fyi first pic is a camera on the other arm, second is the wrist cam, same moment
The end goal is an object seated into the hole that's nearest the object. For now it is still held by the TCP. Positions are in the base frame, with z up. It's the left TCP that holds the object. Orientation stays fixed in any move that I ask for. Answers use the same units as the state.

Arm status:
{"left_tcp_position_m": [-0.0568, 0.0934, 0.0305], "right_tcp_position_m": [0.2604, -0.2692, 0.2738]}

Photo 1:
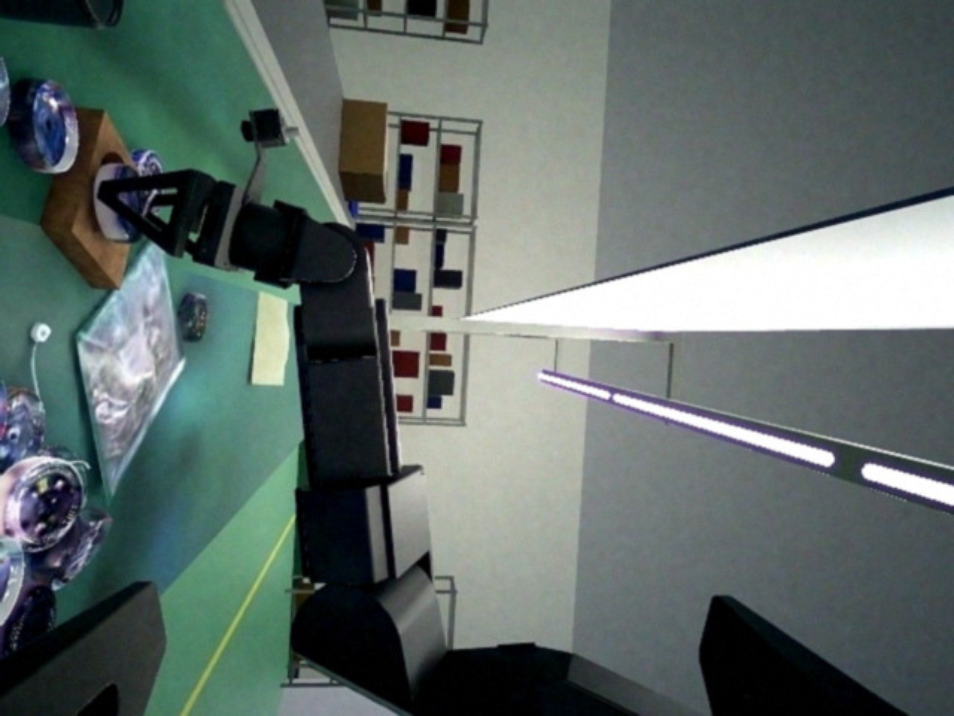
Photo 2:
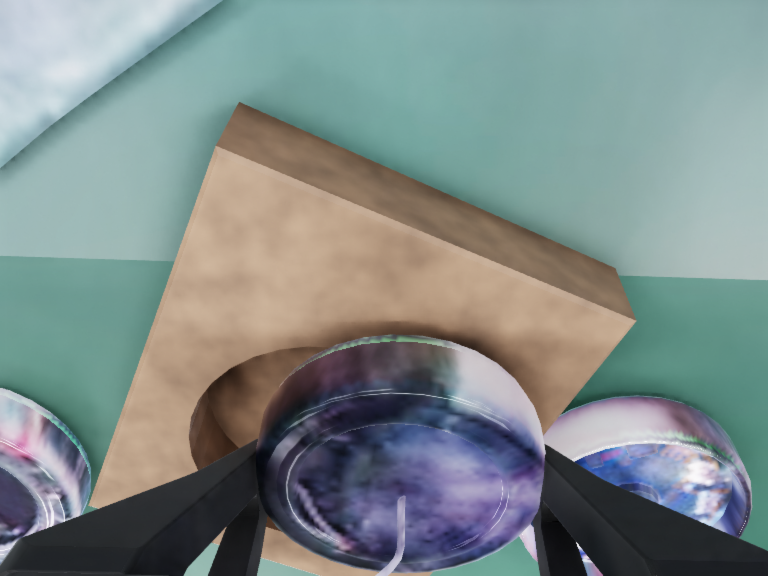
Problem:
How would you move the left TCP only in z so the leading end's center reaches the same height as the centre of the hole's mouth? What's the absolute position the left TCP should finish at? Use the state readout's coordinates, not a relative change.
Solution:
[-0.0568, 0.0934, 0.0252]

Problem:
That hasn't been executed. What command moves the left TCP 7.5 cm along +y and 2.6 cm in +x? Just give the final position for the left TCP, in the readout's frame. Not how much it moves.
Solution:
[-0.0308, 0.1684, 0.0305]
